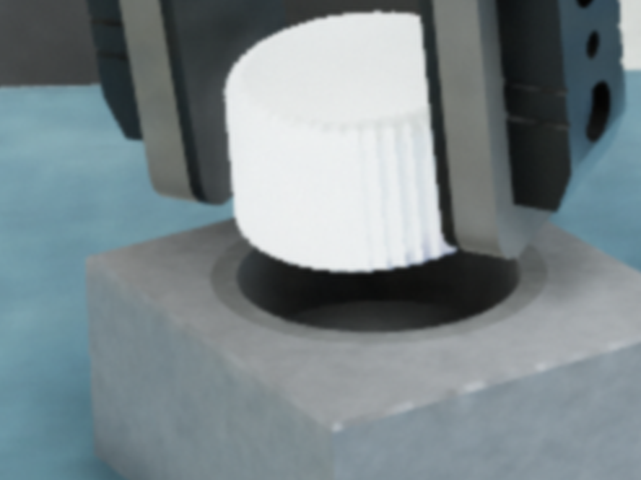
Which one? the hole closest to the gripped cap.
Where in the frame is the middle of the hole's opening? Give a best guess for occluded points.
(378, 273)
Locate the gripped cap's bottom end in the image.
(371, 205)
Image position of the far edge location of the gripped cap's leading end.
(369, 141)
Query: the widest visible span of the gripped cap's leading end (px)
273 px
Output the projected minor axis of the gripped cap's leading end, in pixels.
130 px
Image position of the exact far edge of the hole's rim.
(377, 217)
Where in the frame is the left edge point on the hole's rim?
(236, 275)
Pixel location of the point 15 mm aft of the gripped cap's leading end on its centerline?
(360, 83)
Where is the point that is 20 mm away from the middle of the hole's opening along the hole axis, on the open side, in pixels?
(375, 100)
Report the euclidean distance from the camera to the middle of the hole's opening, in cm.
41.7 cm
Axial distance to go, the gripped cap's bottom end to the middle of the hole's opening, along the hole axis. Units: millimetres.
4.8 mm
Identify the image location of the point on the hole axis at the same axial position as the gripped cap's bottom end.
(377, 232)
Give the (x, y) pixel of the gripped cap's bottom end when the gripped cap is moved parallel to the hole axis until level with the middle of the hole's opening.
(372, 245)
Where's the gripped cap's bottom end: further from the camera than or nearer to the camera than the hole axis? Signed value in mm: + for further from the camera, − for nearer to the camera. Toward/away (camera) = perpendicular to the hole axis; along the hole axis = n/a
7.5
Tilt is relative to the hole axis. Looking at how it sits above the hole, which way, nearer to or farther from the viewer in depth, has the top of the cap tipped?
Toward the viewer
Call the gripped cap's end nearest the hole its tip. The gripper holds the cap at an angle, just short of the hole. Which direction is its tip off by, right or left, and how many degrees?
Right, 3 degrees
